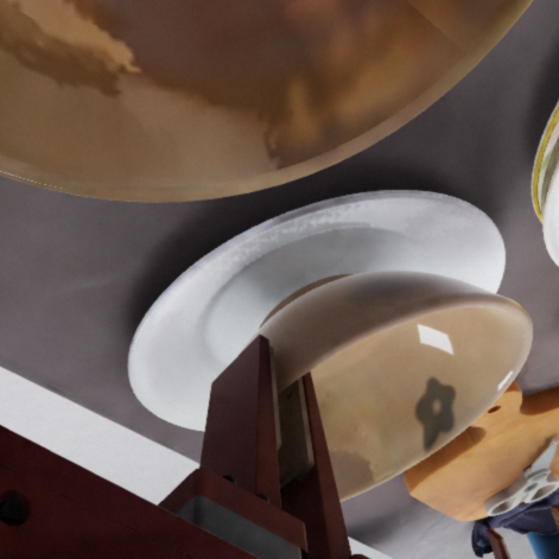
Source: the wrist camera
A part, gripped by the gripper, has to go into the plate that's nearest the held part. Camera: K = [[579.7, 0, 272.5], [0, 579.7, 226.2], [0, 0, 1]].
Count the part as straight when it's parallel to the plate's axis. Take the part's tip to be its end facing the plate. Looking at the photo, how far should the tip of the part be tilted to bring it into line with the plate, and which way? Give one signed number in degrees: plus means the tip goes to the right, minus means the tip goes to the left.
6°

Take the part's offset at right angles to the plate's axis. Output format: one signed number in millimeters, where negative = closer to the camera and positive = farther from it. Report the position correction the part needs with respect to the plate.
24.5

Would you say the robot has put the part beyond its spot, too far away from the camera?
No

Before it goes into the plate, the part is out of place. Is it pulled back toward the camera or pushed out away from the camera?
Pulled back
